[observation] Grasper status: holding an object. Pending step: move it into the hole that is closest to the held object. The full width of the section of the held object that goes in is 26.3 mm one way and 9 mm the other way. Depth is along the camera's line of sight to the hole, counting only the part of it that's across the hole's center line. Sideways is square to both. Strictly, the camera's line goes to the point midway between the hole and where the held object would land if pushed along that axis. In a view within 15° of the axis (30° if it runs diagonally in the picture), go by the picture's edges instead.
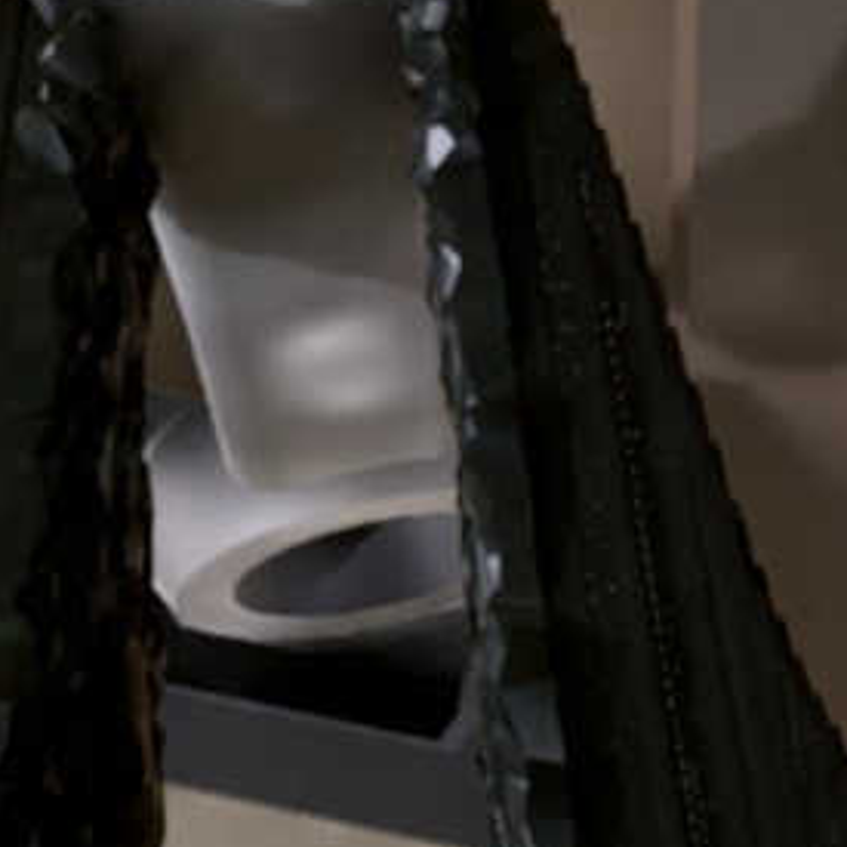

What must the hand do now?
Tilt the object's tail end 3.4° left, pivoting on its leading end. Twist it 24.4° clockwise, as seen from its tail end. Move the object 8.0 mm left and 3.8 mm to the far side. Then guide it straight in.

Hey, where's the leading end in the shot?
(369, 558)

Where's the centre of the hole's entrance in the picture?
(273, 633)

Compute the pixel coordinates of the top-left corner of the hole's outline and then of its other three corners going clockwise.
(106, 528), (476, 601), (452, 745), (74, 664)

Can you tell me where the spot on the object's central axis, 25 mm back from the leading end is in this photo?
(344, 427)

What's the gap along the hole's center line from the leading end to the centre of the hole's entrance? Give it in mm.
18.7 mm

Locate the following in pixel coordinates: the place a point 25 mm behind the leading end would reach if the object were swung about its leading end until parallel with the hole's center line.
(319, 437)

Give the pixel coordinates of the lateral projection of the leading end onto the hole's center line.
(233, 560)

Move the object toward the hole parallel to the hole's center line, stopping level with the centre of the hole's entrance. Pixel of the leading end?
(399, 632)

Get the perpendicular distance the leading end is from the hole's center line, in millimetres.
8.8 mm
